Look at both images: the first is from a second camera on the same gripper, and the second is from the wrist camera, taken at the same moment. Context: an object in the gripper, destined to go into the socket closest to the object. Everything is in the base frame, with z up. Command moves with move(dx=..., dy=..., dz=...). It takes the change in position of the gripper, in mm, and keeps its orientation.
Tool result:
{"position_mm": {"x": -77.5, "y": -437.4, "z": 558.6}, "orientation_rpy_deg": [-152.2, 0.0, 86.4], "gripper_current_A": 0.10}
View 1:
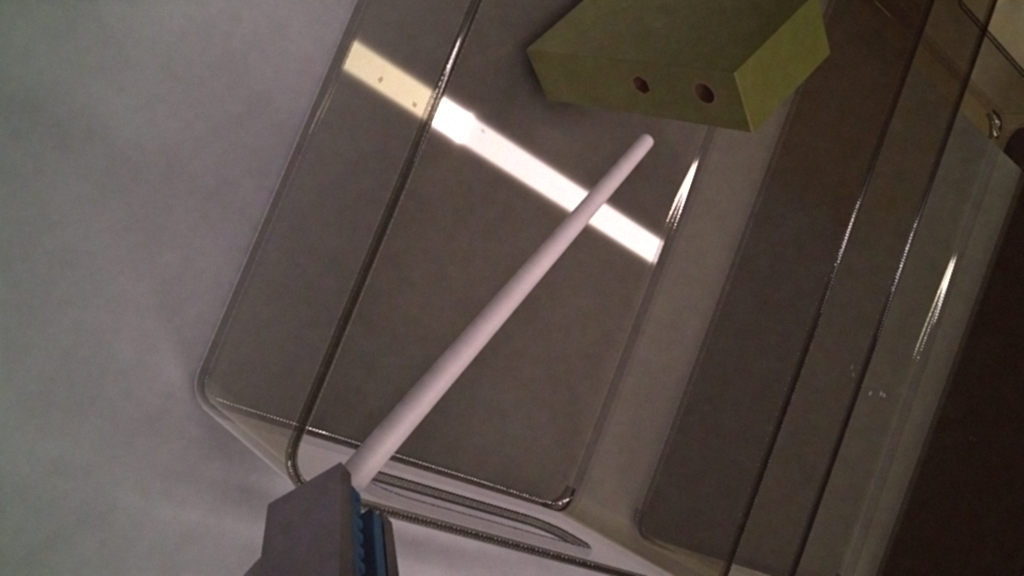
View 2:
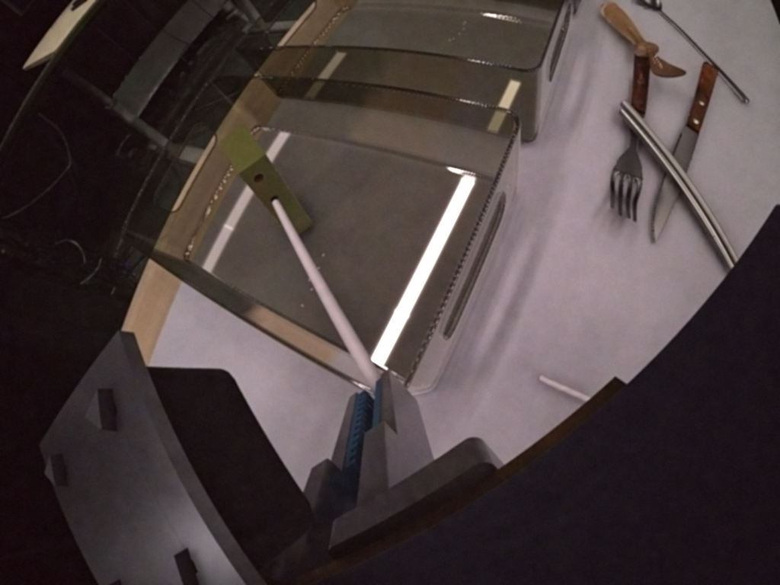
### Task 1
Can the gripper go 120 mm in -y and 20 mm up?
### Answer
move(dx=0.0, dy=-120.0, dz=20.0)

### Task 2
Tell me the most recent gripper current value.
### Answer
0.10 A
